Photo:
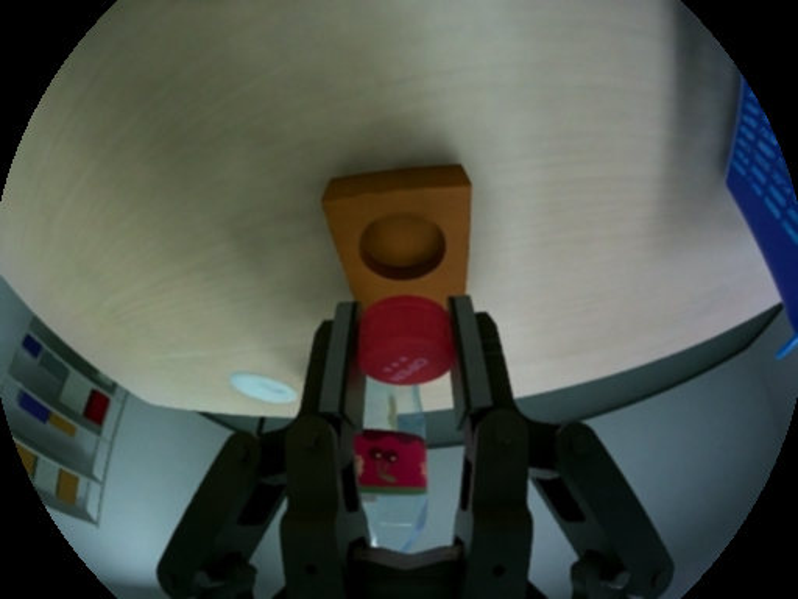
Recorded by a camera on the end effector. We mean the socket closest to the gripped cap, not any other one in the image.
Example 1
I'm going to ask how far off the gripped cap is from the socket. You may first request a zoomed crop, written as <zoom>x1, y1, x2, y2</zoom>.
<zoom>290, 160, 570, 440</zoom>
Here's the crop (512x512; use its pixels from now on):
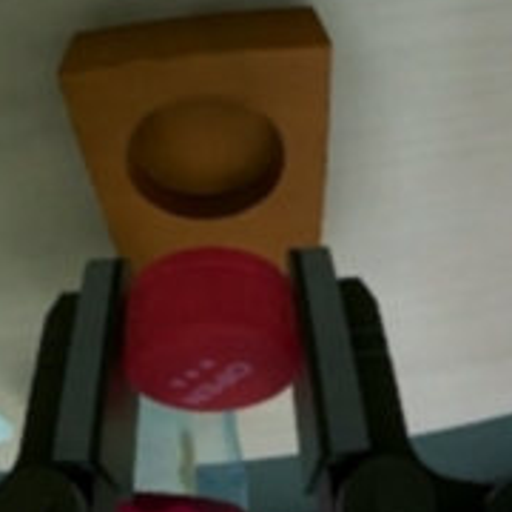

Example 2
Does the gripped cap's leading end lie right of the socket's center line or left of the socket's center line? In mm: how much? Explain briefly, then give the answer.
Leading end at (210, 302), socket at (205, 163)
Gap along the axis ≈ 34.8 mm
Pushed straight in, it lands at (207, 172)
Its miss has a component of 1.7 px right
Scale that way ≈ 4.58 px/mm
Offset = 1.7 / 4.58 = 0.4 mm
Answer: 0.4 mm right

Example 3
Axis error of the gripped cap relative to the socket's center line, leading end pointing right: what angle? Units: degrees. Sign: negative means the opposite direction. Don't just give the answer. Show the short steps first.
Leading end at (210, 302)
10 mm back along its center line: (211, 351)
If it were straight, that would be at (211, 352)
The difference has a component of 0.3 px left
At about 6.12 px/mm, that's 0.3 / 6.12 = 0.0 mm
Its back end leans asin(0.0 / 10) = 0° that way
Answer: 0

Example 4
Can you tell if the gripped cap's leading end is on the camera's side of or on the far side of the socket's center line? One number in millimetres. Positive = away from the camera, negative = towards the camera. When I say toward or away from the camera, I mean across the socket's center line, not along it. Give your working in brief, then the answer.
Leading end at (210, 302), socket at (205, 163)
Gap along the axis ≈ 34.8 mm
Pushed straight in, it lands at (207, 172)
Its miss has a component of 9.6 px away from the camera
Scale that way ≈ 3.54 px/mm
Offset = 9.6 / 3.54 = 2.7 mm
Answer: 2.7
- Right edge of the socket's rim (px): (285, 161)
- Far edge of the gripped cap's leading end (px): (211, 346)
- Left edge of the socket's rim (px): (125, 165)
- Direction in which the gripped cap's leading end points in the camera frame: [0.00, -0.74, 0.67]
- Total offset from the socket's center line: 2.8 mm
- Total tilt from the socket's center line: 1 degree
